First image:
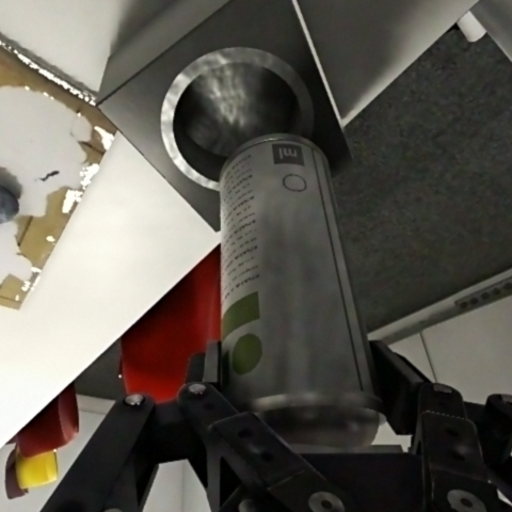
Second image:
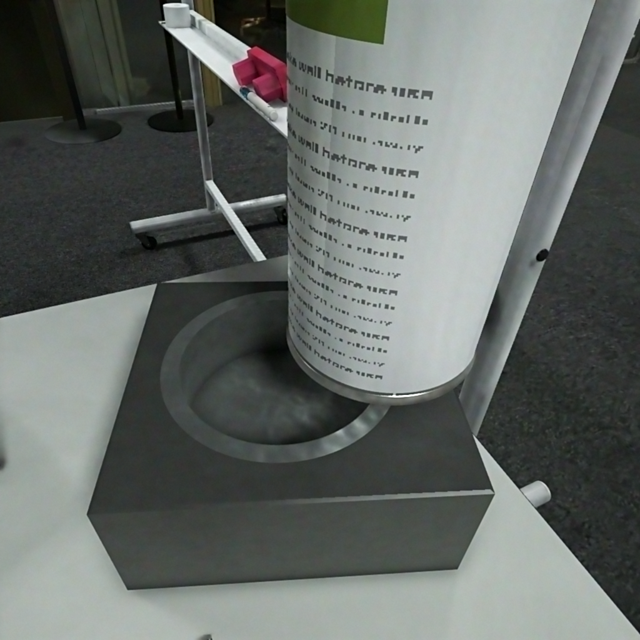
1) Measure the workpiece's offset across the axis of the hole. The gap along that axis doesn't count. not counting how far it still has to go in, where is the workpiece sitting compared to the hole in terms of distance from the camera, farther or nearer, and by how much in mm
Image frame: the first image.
farther, 30.2 mm
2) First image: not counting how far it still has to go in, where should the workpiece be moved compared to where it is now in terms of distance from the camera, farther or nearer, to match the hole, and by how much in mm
nearer, 30.2 mm
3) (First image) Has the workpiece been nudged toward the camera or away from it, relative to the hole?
Away from it
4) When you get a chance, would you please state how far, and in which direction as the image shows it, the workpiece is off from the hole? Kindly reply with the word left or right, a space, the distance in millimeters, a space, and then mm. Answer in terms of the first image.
right 17.5 mm
